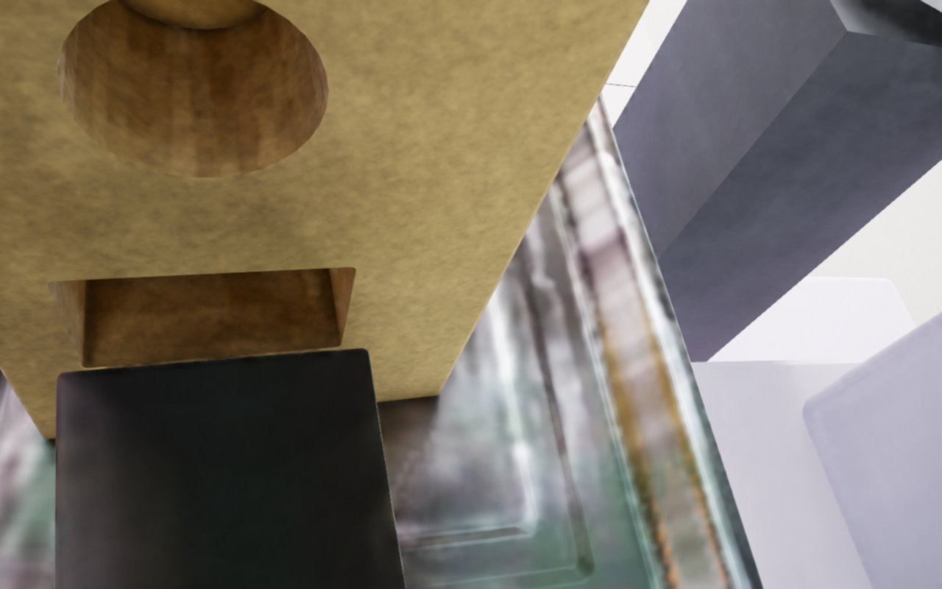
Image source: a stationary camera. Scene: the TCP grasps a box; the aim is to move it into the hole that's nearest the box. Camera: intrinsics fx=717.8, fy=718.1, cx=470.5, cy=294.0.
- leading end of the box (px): (223, 387)
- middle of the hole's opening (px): (216, 319)
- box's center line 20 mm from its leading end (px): (232, 499)
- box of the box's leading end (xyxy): [55, 342, 371, 430]
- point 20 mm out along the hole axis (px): (222, 419)
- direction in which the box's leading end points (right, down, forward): [-0.22, -0.88, 0.41]
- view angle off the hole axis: 60°
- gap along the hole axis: 13 mm
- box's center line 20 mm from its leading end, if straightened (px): (230, 497)
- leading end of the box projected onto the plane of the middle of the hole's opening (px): (219, 323)
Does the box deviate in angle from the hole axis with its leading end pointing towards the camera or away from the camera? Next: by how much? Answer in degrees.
4° towards
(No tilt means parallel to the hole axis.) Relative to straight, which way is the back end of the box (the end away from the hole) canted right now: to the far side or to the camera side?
Far side
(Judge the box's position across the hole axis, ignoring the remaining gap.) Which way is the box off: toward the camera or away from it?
Away from the camera, 2 mm.
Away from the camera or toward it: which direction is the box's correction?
Toward the camera.
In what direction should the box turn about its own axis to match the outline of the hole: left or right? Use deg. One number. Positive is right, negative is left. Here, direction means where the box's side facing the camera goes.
-2
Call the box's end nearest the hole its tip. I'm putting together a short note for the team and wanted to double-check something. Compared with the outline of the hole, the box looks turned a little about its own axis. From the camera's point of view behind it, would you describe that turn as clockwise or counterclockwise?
Clockwise
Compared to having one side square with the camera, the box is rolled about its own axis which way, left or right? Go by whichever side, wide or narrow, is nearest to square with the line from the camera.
right
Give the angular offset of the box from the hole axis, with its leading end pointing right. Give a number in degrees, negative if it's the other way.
-1
